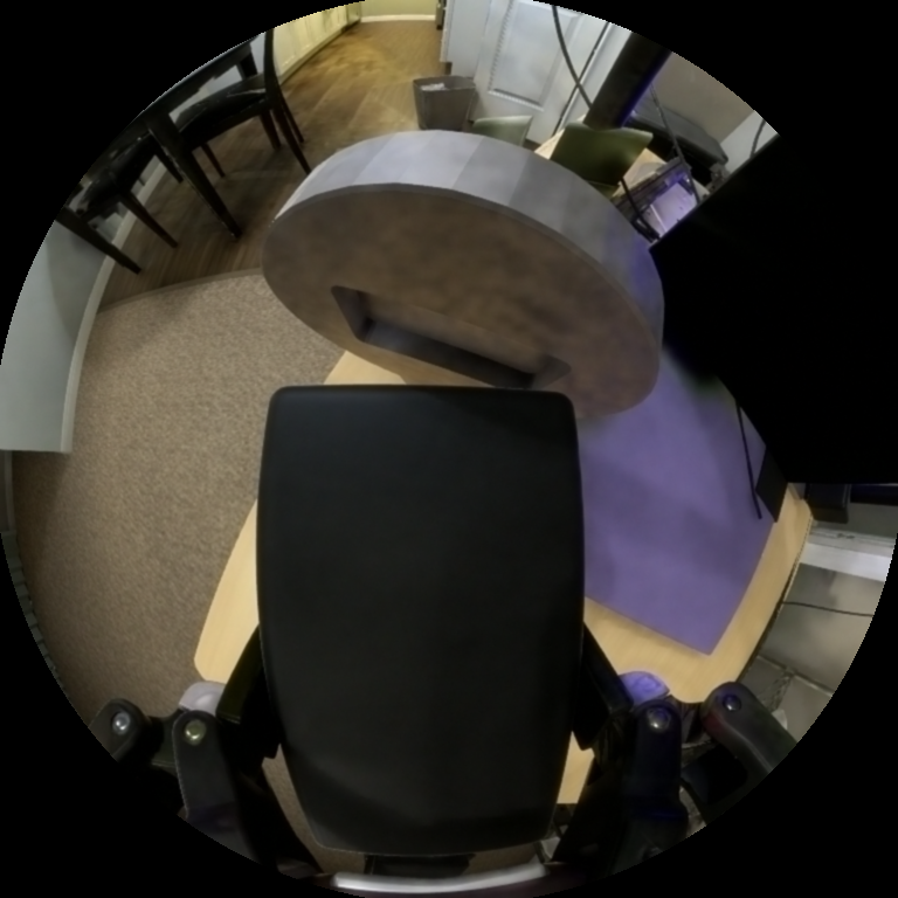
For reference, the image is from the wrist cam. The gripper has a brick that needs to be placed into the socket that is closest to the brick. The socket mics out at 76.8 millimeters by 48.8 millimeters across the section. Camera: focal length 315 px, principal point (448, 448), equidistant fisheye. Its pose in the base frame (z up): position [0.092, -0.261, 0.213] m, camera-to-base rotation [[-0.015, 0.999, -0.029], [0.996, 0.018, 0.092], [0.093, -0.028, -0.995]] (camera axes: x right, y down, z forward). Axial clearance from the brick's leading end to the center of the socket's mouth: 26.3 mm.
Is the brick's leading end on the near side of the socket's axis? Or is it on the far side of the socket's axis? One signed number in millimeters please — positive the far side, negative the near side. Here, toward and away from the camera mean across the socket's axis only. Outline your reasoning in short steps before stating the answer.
Leading end at (421, 413), socket at (445, 347)
Gap along the axis ≈ 26.3 mm
Pushed straight in, it lands at (450, 334)
Its miss has a component of 14.5 px to the near side
Scale that way ≈ 1.12 px/mm
Offset = 14.5 / 1.12 = 12.9 mm
Answer: -12.9
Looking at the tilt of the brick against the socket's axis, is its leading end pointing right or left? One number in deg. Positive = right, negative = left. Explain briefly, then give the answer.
Leading end at (421, 413)
50 mm back along its center line: (420, 591)
If it were straight, that would be at (369, 572)
The difference has a component of 51.6 px right
At about 3.51 px/mm, that's 51.6 / 3.51 = 14.7 mm
Its back end leans asin(14.7 / 50) = 17° that way, so its leading end points left
Answer: -17
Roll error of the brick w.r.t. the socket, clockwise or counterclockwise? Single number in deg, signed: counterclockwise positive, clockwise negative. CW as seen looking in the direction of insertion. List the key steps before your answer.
Across its leading end, its midline runs from (302, 412) to (539, 417)
Matched to the socket, that would run from (301, 411) to (538, 418)
So it's rolled about 1° counterclockwise
Answer: 1
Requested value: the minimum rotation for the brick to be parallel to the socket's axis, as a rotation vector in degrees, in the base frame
[4, 12, -18]
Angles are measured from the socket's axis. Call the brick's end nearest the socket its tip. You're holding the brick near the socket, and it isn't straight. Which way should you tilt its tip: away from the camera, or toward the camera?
toward
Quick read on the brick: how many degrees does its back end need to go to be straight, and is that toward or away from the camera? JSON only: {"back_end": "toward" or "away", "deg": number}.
{"back_end": "away", "deg": 13}
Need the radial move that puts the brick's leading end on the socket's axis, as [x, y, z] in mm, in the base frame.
[-0.2, -0.6, -13.0]
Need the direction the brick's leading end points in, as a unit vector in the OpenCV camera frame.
[-0.01, -0.97, 0.23]
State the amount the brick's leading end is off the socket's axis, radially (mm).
13.0 mm
